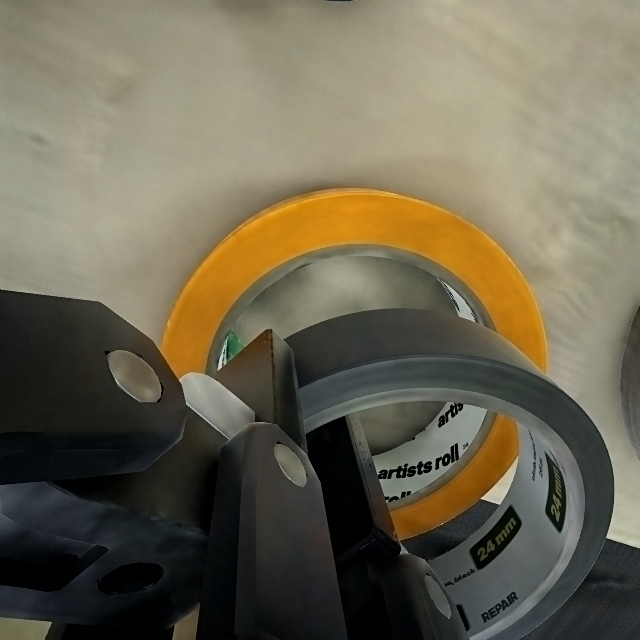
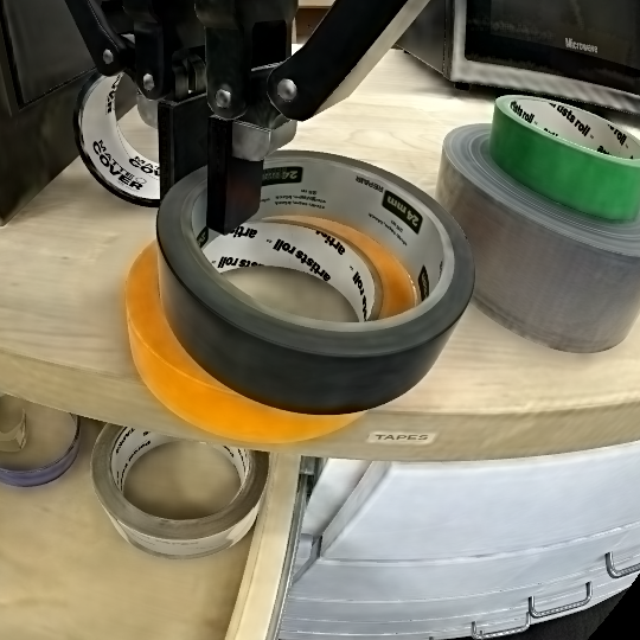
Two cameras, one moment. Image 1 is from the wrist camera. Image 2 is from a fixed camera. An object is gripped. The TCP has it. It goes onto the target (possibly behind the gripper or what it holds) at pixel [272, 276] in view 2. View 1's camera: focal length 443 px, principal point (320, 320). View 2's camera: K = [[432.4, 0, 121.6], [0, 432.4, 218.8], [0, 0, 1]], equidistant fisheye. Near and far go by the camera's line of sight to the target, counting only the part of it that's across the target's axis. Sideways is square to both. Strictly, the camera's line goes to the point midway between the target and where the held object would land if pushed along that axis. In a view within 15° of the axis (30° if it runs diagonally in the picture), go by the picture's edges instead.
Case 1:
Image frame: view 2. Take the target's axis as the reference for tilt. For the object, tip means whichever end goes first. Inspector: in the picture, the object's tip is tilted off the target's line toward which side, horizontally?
Left
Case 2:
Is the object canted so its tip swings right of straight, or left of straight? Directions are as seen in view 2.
Left
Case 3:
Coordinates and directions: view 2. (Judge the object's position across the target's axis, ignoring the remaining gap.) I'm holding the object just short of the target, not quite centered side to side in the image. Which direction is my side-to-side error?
Rightward.
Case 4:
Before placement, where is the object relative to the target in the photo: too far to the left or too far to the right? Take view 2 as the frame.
It's too far to the right.
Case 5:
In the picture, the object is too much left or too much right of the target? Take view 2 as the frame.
Too much right
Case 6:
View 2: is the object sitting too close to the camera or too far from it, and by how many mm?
too close to the camera, 14.2 mm
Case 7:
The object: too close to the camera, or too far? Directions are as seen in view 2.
Too close
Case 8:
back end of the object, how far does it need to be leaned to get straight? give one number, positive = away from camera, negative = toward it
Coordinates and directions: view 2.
+3°
